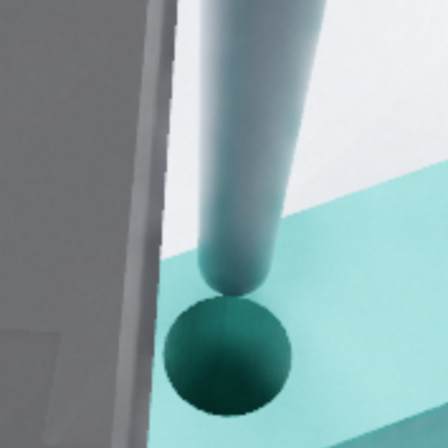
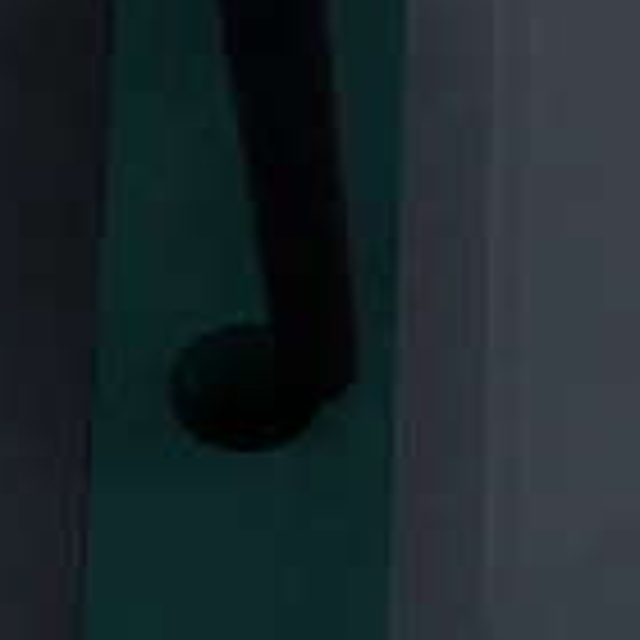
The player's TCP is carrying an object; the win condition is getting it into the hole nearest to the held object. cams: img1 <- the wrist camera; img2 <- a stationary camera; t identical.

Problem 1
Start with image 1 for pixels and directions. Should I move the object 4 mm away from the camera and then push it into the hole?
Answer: No. That move goes the wrong way. Swing the object's top 6° away from the camera, pivoting on its leading end. Move the object 4 mm toward the camera. Then slide it straight in.

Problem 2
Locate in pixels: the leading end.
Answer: [233, 271]

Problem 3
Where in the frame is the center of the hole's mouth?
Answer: [227, 355]

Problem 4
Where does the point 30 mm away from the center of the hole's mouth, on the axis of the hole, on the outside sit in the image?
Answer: [251, 144]

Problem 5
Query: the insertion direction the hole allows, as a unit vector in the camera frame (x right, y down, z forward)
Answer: [-0.07, 0.51, 0.86]

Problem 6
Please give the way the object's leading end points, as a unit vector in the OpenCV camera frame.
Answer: [-0.06, 0.41, 0.91]

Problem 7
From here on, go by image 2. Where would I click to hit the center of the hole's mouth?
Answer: [245, 387]

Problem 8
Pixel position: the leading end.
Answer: [322, 386]

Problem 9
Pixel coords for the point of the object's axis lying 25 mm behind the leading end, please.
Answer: [281, 76]

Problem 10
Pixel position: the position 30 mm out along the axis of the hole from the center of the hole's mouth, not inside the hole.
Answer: [249, 39]

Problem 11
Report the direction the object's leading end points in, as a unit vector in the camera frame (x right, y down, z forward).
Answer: [0.07, 0.63, 0.77]

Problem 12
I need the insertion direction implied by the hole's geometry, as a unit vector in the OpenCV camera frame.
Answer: [-0.03, 0.59, 0.80]

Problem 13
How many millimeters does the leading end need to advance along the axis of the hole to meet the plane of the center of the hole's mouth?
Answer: 3 mm

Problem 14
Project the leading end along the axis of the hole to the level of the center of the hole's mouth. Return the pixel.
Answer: [321, 419]

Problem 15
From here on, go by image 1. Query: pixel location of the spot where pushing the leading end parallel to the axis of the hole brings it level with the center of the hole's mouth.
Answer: [231, 290]

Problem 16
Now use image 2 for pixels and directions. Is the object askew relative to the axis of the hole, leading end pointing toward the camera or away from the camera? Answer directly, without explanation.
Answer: Toward
